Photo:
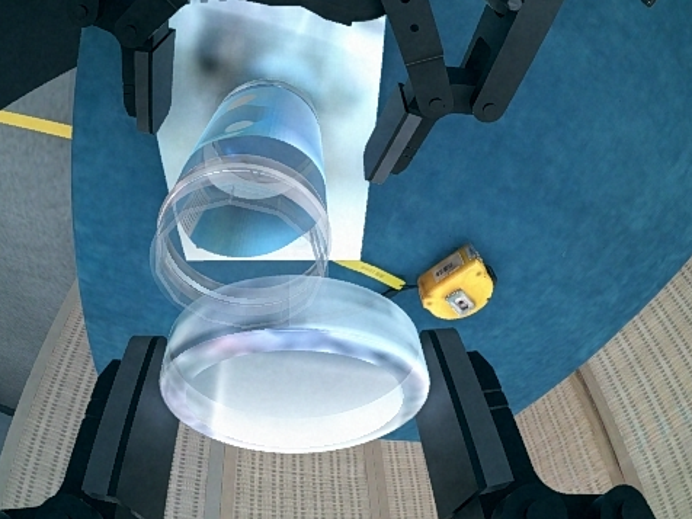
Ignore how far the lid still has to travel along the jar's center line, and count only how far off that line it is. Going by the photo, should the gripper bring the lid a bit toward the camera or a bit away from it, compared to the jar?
A bit away from the camera, 4.6 mm.
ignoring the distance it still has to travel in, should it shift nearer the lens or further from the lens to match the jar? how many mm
further from the lens, 4.6 mm
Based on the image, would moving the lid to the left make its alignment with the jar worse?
No
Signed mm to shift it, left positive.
15.8 mm
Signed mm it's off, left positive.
-15.8 mm
